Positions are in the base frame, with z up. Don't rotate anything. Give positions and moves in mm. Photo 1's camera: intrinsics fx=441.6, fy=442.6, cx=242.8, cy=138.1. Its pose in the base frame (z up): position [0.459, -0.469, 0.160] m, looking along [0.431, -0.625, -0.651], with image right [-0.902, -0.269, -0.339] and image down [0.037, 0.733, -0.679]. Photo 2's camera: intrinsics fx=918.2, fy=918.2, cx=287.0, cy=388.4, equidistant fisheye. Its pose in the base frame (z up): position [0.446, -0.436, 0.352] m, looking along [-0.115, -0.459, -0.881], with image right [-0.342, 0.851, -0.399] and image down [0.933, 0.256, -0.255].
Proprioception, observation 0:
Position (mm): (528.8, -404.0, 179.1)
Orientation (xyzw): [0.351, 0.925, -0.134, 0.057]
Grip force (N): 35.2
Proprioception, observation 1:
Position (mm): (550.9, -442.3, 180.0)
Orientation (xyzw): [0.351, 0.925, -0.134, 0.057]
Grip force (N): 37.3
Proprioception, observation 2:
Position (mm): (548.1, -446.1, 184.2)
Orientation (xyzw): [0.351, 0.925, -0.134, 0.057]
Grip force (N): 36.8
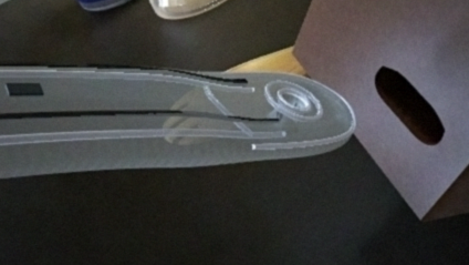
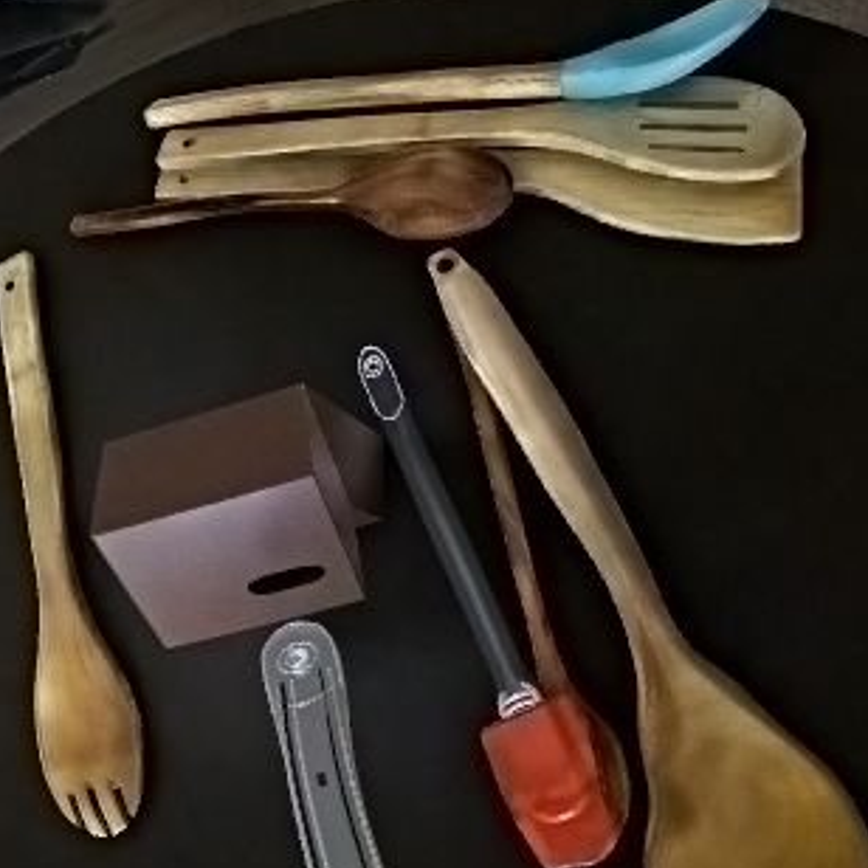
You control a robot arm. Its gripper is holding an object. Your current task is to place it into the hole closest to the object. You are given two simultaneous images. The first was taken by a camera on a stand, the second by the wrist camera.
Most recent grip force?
36.8 N
